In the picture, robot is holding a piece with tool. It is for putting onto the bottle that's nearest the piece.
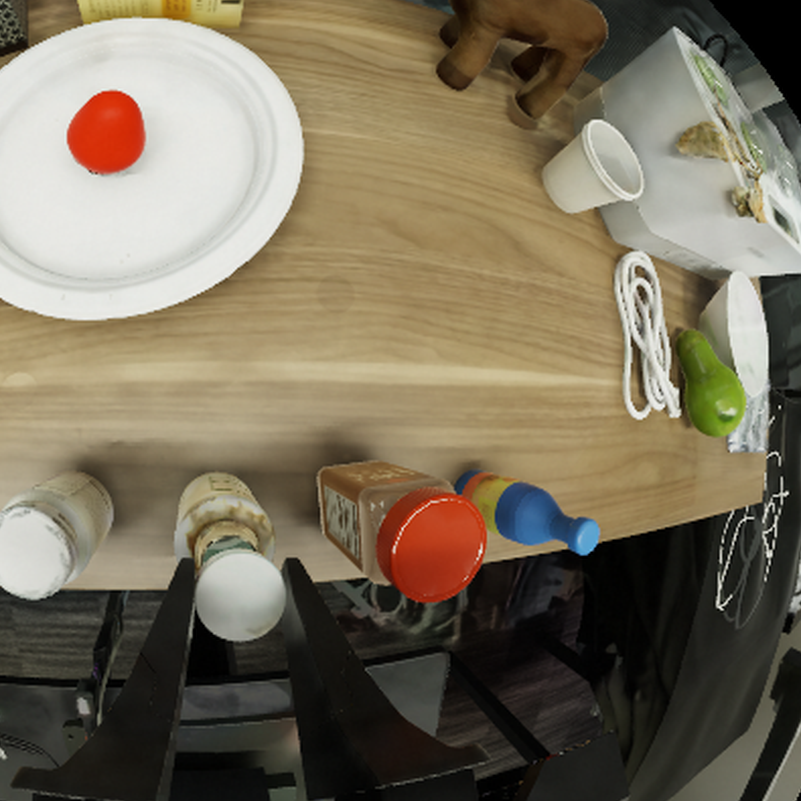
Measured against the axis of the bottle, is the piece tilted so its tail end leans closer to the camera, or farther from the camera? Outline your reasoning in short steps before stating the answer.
Leading end at [237, 592]
10 mm back along its center line: [240, 597]
If it were straight, that would be at [240, 605]
The difference has a component of 7.7 px closer to the camera
At about 3.14 px/mm, that's 7.7 / 3.14 = 2.5 mm
Its tail end leans asin(2.5 / 10) = 14° that way, so its leading end points farther from the camera
So: closer
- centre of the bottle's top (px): [229, 562]
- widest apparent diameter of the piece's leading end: 89 px
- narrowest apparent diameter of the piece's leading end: 86 px
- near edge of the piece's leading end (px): [226, 549]
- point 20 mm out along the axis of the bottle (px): [234, 583]
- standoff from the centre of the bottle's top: 28.0 mm
